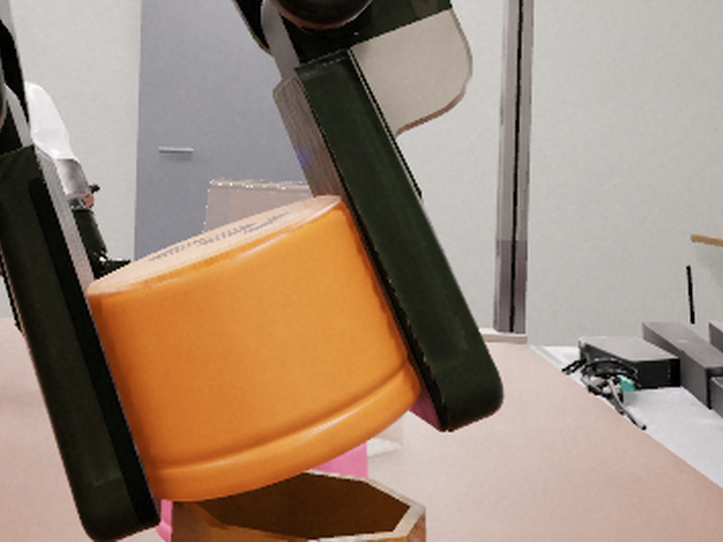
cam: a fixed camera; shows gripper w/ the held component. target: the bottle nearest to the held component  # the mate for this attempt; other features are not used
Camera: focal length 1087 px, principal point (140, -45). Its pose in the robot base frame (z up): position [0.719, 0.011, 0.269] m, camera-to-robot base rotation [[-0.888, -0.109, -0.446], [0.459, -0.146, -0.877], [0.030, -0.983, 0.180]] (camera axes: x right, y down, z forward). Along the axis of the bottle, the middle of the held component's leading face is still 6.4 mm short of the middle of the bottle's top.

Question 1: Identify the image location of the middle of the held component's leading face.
(282, 435)
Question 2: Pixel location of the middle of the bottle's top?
(298, 501)
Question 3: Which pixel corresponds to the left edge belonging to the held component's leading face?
(142, 483)
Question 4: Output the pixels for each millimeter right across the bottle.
9.8
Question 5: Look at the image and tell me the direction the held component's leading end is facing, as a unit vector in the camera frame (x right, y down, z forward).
[0.34, 0.92, -0.18]
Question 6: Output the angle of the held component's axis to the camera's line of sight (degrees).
76
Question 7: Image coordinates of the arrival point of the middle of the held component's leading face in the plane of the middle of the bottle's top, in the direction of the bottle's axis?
(282, 501)
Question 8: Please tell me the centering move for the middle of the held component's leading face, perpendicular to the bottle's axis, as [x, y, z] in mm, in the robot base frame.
[-1.7, 0.5, 0.0]
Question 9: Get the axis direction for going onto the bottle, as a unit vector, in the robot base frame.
[0.00, 0.00, -1.00]
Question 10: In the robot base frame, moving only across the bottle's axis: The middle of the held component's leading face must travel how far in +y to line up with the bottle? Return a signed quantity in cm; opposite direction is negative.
0.05
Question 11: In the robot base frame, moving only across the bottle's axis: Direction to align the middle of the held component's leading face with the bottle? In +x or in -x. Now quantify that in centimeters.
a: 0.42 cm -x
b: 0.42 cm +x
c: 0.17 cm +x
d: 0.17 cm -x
d
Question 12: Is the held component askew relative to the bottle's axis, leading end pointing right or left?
Right
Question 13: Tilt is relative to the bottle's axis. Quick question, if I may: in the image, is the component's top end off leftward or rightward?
It is off 22° leftward.
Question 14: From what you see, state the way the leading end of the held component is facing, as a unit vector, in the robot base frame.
[-0.32, 0.18, -0.93]
